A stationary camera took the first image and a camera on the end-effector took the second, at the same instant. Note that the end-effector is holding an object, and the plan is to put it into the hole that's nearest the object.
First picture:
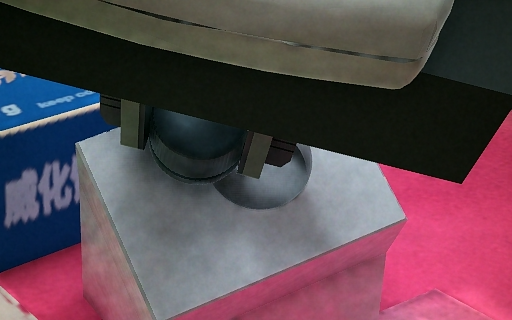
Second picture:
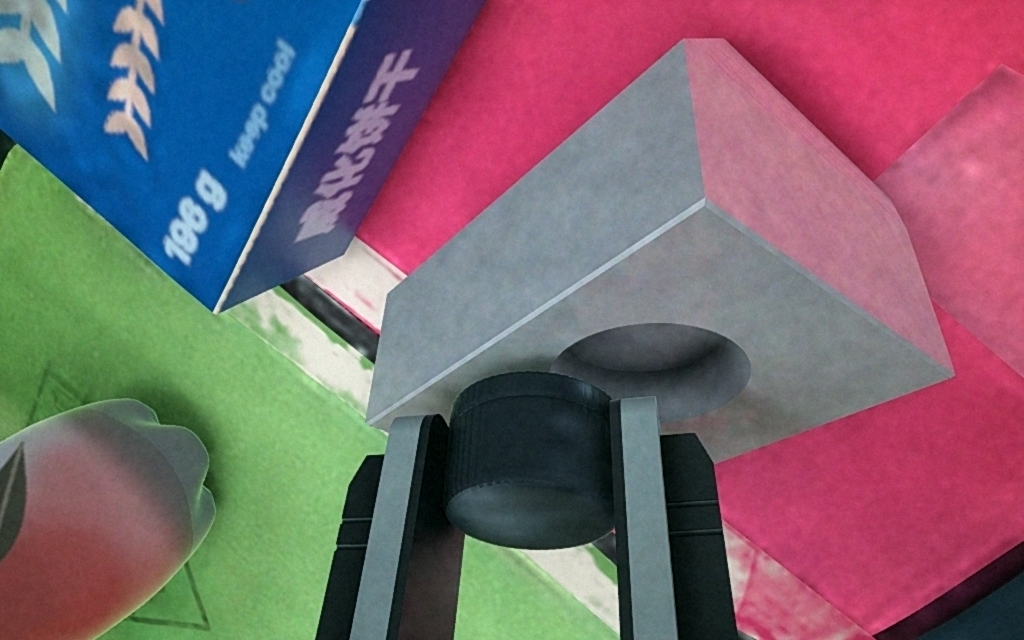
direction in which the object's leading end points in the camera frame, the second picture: [0.05, -0.79, 0.61]
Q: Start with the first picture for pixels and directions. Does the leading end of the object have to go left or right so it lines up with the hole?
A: right
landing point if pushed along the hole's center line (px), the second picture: (537, 392)
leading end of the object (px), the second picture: (536, 415)
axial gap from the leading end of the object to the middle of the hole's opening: 4 mm
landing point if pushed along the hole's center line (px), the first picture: (196, 147)
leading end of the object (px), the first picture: (197, 141)
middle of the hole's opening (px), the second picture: (648, 379)
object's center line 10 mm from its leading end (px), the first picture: (199, 126)
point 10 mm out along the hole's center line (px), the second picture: (652, 435)
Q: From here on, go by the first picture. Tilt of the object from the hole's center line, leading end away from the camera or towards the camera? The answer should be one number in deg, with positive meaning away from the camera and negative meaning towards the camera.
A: -3
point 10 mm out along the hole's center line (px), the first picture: (262, 145)
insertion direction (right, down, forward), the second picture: [0.04, -0.82, 0.57]
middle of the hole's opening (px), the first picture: (258, 158)
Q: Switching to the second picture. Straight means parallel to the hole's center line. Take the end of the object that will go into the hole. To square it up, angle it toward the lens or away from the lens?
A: Toward the lens
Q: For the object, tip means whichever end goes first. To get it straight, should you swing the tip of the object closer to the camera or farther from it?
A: closer
